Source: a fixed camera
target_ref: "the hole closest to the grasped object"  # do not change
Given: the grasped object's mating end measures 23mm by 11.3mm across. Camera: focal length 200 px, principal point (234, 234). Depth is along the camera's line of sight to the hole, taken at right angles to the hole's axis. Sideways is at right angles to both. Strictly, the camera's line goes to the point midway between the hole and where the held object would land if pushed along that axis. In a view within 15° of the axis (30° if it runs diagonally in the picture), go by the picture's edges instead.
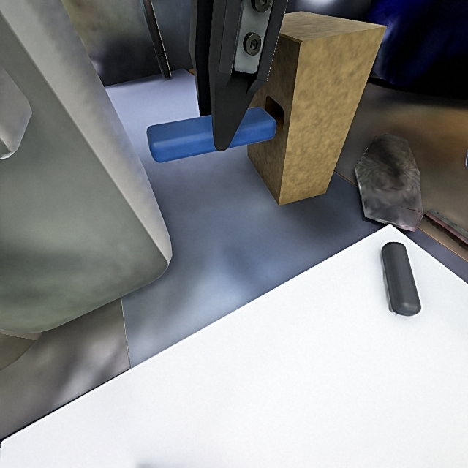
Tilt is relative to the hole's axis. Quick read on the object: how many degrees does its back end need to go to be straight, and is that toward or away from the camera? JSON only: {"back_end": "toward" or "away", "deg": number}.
{"back_end": "away", "deg": 5}

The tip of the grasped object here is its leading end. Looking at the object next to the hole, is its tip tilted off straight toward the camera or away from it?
Its tip is tilted off away from the camera.

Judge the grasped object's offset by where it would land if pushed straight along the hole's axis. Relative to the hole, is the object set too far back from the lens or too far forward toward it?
Too far back from the lens, 3.7 mm.

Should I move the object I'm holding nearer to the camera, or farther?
I should move it nearer.

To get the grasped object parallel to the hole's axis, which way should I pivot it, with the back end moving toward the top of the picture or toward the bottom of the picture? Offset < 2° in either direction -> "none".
none

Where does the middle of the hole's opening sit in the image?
(273, 114)

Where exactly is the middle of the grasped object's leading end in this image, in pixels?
(269, 121)

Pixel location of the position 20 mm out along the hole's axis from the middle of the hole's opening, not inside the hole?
(239, 121)

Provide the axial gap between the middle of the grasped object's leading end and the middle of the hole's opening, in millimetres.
1.6 mm

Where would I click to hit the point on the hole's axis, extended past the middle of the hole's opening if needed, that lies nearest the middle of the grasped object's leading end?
(271, 114)

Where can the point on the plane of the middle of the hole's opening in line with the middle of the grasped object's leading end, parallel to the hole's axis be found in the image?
(271, 121)
